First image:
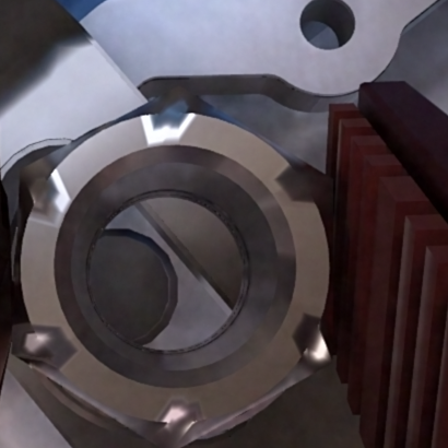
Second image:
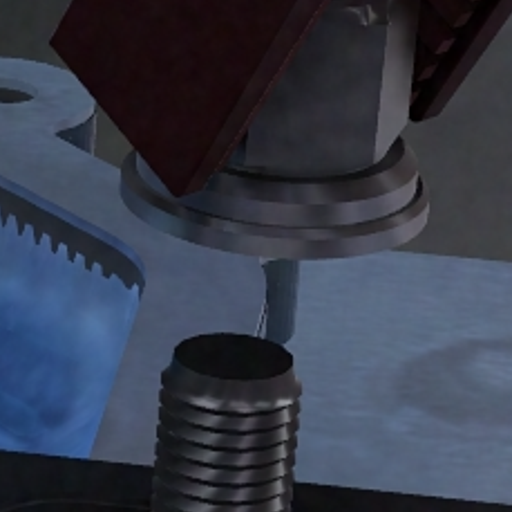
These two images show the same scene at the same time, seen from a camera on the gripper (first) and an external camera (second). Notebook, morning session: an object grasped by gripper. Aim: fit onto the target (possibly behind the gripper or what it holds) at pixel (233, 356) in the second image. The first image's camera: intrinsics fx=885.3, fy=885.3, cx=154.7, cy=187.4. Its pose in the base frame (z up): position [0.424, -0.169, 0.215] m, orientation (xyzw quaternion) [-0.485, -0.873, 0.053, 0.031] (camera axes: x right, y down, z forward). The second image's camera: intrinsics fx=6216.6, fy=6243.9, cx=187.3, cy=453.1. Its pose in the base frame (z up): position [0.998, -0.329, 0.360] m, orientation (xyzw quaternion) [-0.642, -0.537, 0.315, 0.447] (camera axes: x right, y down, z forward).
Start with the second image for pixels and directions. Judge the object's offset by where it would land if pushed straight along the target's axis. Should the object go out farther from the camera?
No
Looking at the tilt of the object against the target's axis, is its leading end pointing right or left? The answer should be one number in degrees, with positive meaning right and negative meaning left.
-0.5
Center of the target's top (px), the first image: (115, 289)
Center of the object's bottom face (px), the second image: (273, 201)
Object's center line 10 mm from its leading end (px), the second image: (282, 110)
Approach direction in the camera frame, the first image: [0.00, 0.12, 0.99]
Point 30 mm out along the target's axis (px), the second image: (256, 84)
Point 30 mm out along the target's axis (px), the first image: (100, 286)
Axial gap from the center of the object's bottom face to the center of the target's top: 15 mm
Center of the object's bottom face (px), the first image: (166, 272)
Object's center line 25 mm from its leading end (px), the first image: (175, 264)
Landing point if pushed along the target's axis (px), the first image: (164, 276)
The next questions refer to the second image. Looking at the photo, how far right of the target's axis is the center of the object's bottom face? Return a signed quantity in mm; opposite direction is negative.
3
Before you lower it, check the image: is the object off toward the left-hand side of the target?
No
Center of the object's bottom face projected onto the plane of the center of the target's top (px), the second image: (261, 339)
